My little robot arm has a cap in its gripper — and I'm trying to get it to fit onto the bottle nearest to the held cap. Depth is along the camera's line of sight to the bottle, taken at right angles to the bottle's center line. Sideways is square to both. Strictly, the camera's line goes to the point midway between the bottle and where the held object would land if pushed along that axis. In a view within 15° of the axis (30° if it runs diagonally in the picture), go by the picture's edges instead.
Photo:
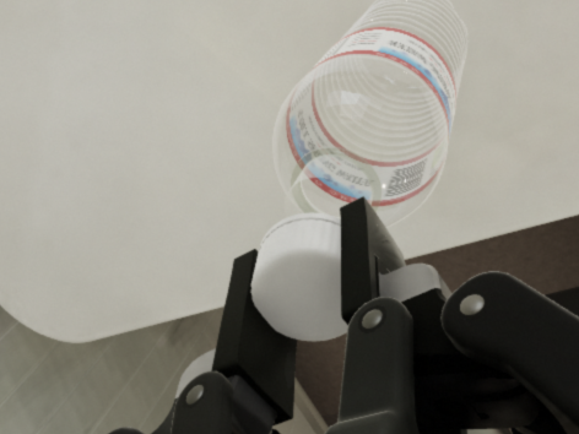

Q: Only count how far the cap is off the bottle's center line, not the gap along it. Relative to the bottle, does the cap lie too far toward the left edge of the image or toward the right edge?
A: It lies too far toward the right edge.
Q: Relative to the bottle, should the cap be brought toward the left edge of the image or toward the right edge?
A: It should be brought toward the left edge.
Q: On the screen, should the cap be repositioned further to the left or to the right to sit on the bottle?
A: It should be repositioned further to the left.
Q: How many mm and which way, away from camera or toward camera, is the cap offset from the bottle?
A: 5 mm toward the camera.
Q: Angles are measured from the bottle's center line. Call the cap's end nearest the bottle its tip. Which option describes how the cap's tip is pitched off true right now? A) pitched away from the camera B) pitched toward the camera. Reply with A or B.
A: A
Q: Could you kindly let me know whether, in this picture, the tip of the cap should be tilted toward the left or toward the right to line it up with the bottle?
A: The tip should be tilted toward the right.
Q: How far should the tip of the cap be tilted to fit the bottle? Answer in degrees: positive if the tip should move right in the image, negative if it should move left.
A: +11°
